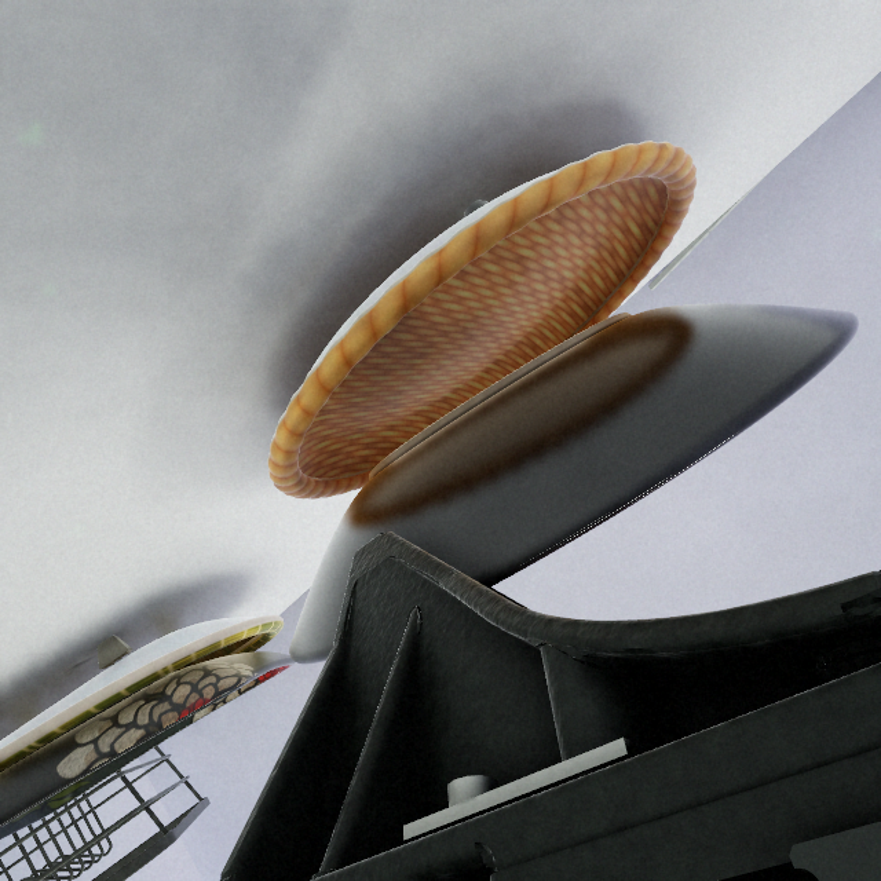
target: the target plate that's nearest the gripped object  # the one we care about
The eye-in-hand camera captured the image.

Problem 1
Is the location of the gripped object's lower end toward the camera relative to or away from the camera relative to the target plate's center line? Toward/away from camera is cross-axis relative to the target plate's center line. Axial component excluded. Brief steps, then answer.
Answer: Leading end at (495, 396), target plate at (492, 359)
Gap along the axis ≈ 13.9 mm
Pushed straight in, it lands at (471, 365)
Its miss has a component of 7.5 px toward the camera
Scale that way ≈ 0.73 px/mm
Offset = 7.5 / 0.73 = 10.3 mm
=> Toward
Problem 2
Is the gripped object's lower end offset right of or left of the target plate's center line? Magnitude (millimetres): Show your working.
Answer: Leading end at (495, 396), target plate at (492, 359)
Gap along the axis ≈ 13.9 mm
Pushed straight in, it lands at (471, 365)
Its miss has a component of 19.9 px left
Scale that way ≈ 2.78 px/mm
Offset = 19.9 / 2.78 = 7.2 mm
=> 7.2 mm left
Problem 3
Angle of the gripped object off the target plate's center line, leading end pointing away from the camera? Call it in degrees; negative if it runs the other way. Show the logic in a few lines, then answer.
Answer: If it were straight, the gripped object would be seen about 78° from end-on
It's seen about 86° from end-on
Its back end leans 86 - 78 = 8° away from the camera, so its leading end points toward the camera
=> -8
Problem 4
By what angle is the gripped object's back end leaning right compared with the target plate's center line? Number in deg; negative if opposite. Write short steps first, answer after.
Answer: Leading end at (495, 396)
30 mm back along its center line: (540, 469)
If it were straight, that would be at (546, 465)
The difference has a component of 7.5 px left
At about 2.91 px/mm, that's 7.5 / 2.91 = 2.6 mm
Its back end leans asin(2.6 / 30) = 5° that way, so its leading end points right
=> -5
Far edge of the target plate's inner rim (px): (516, 395)
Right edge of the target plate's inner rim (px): (680, 214)
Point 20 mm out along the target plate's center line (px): (524, 402)
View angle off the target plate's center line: 75°
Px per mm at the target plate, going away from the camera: 0.7
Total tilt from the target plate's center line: 10°
